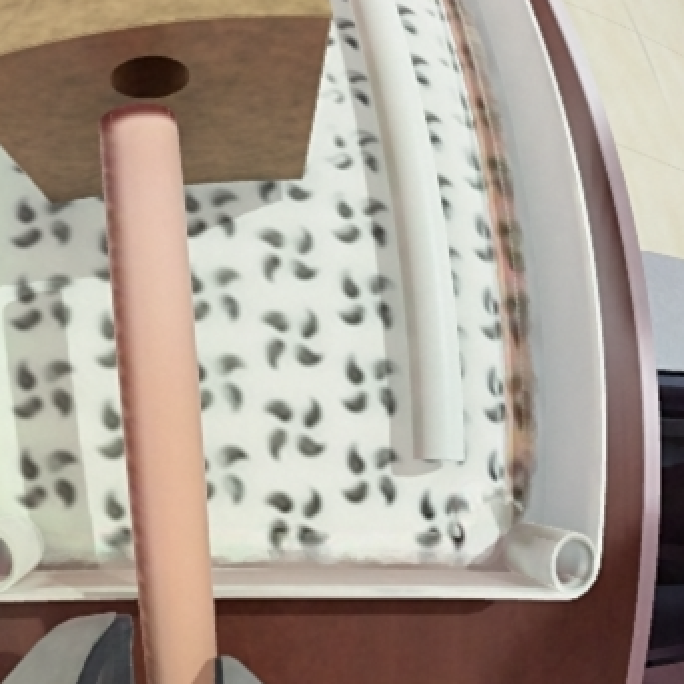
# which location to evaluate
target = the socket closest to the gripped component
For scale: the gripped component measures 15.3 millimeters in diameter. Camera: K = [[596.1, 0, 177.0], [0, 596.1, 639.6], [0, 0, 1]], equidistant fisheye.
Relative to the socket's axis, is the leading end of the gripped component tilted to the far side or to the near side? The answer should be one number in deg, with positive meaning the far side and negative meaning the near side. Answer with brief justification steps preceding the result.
If it were straight, the gripped component would be seen about 56° from end-on
It's seen about 61° from end-on
Its rear end leans 61 - 56 = 5° to the far side, so its leading end points to the near side
Final answer: -5
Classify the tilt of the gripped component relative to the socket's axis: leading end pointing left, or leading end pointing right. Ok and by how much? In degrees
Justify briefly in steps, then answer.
Leading end at [137, 120]
50 mm back along its center line: [155, 347]
If it were straight, that would be at [151, 344]
The difference has a component of 4.5 px right
At about 5.39 px/mm, that's 4.5 / 5.39 = 0.8 mm
Its rear end leans asin(0.8 / 50) = 1° that way, so its leading end points left
Final answer: 1 degree left
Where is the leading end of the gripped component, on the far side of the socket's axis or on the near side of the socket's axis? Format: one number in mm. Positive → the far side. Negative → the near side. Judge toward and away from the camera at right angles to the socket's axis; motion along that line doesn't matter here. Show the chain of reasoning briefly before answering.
Leading end at [137, 120], socket at [150, 77]
Gap along the axis ≈ 11.6 mm
Pushed straight in, it lands at [135, 79]
Its miss has a component of 0.8 px to the far side
Scale that way ≈ 2.6 px/mm
Offset = 0.8 / 2.6 = 0.3 mm
Final answer: 0.3
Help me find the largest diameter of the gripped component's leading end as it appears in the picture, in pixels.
78
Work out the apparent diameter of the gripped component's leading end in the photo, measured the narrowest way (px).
34
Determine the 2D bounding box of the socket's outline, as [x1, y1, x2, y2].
[109, 55, 190, 98]
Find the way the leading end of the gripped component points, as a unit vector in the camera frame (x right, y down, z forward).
[-0.07, -0.93, -0.36]
